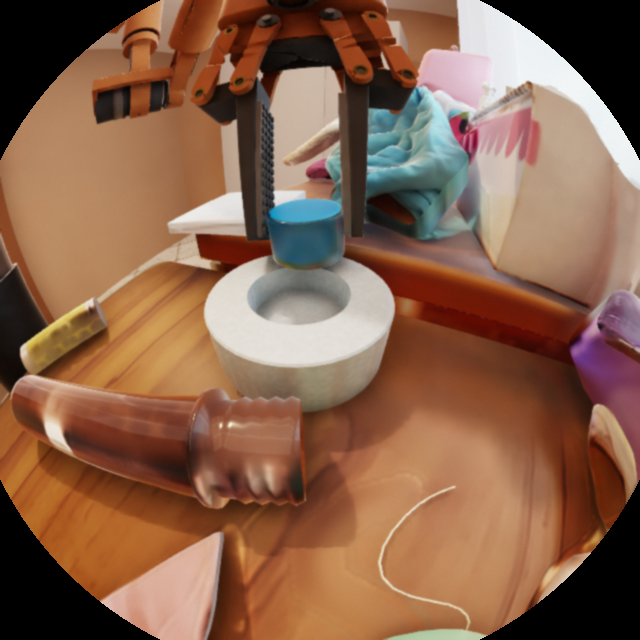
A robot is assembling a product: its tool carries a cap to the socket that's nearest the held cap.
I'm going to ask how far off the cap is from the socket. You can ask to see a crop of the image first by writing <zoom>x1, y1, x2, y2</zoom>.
<zoom>190, 180, 410, 400</zoom>
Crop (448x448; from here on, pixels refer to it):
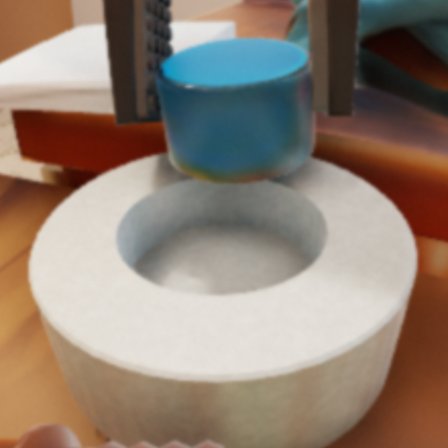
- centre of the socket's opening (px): (221, 225)
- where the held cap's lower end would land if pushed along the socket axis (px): (241, 157)
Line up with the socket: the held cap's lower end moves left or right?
left
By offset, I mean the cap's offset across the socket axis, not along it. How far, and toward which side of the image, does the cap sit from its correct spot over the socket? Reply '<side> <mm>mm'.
right 4.2mm
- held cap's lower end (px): (241, 145)
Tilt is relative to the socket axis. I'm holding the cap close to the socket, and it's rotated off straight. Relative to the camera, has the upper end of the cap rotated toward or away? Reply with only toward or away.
toward
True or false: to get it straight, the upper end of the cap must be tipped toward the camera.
False
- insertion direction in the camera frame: [-0.02, 0.76, 0.65]
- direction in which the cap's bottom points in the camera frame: [0.05, 0.70, 0.71]
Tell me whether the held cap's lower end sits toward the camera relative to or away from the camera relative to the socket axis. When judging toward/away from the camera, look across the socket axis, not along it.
away
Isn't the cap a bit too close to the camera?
No
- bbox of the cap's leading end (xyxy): [169, 114, 314, 185]
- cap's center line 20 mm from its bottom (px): (234, 61)
